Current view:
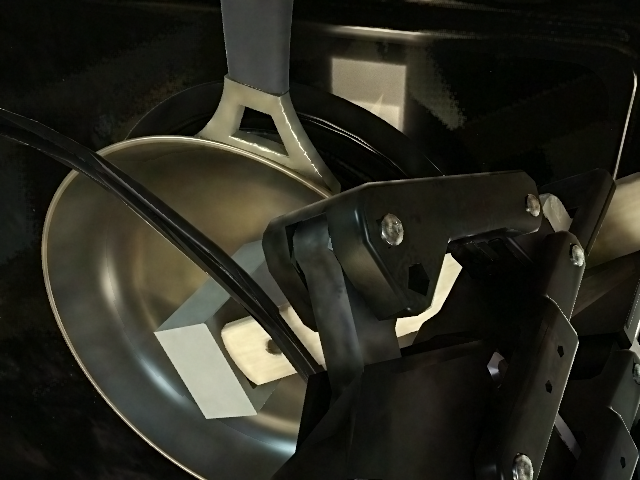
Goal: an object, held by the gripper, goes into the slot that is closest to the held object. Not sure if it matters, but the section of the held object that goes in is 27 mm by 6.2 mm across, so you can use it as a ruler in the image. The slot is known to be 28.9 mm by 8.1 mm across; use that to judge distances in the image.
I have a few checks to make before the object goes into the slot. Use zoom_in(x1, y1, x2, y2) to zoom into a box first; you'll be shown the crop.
zoom_in(140, 280, 290, 430)
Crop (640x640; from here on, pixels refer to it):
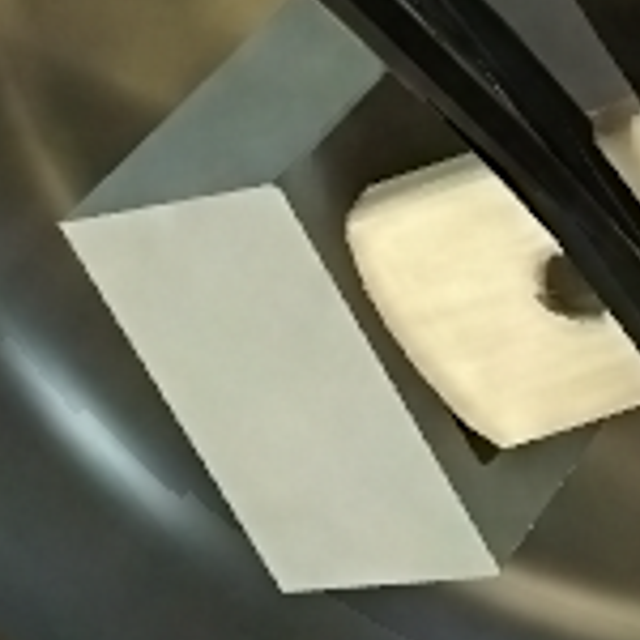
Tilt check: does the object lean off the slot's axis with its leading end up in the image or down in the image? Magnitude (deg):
Down, 9 degrees
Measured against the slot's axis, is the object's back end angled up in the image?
Yes
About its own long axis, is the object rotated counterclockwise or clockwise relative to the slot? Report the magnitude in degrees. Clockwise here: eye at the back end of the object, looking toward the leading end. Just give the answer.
Clockwise, 1 degree
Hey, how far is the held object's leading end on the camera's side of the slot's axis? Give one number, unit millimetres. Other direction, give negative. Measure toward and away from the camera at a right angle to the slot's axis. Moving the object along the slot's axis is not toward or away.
+4.6
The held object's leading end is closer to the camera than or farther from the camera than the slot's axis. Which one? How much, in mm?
Closer, 4.6 mm
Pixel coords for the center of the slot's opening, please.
(435, 322)
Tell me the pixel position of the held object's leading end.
(407, 328)
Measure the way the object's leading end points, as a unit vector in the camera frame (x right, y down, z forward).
[-0.80, 0.35, 0.48]
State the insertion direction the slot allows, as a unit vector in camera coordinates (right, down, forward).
[-0.81, 0.20, 0.55]
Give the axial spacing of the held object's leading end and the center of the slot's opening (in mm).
0.6 mm
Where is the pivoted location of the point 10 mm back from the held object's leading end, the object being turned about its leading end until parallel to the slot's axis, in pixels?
(490, 316)
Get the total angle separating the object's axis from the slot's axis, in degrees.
9 degrees
